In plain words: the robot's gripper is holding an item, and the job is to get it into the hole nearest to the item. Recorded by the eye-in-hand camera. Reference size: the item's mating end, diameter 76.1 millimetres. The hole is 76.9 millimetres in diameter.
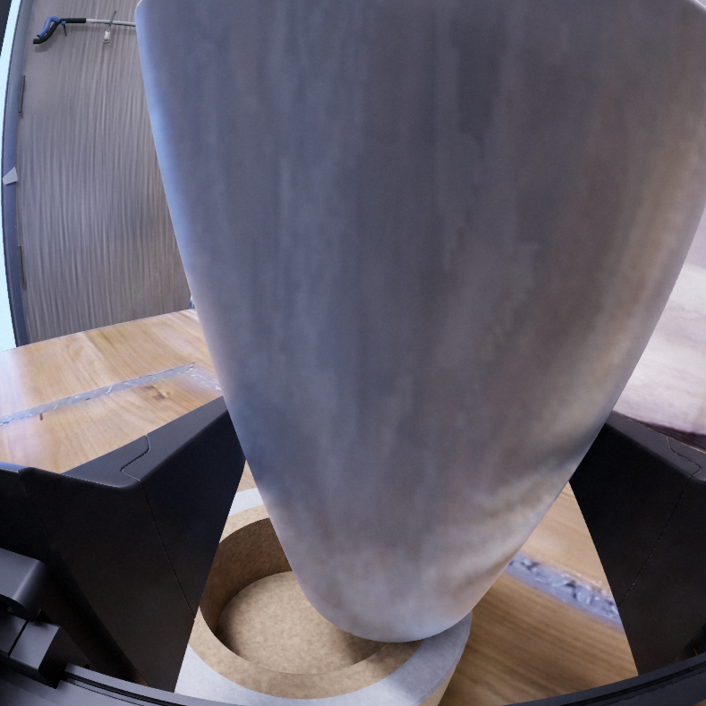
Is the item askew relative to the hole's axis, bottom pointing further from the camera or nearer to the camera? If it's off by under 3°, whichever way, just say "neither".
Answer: Further
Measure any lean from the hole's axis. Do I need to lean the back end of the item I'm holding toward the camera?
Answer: No.
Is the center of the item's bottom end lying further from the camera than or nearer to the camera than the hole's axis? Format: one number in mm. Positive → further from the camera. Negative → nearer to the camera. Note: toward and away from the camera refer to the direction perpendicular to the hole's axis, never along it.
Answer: +8.4
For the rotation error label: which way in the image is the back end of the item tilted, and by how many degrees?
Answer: Left, 3°
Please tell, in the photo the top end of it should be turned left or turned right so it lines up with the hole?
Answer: right
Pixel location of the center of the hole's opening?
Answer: (303, 581)
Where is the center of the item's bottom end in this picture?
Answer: (393, 549)
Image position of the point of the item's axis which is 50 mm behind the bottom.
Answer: (404, 460)
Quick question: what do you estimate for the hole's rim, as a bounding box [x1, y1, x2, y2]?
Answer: [197, 513, 409, 673]
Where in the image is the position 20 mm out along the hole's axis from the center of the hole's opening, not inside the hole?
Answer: (302, 544)
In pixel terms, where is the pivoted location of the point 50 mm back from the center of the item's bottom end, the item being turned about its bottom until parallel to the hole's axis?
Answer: (409, 430)
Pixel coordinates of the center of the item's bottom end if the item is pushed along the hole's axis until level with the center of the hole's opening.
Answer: (389, 570)
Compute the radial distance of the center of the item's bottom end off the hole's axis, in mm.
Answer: 32.3 mm
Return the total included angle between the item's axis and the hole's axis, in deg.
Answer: 16°
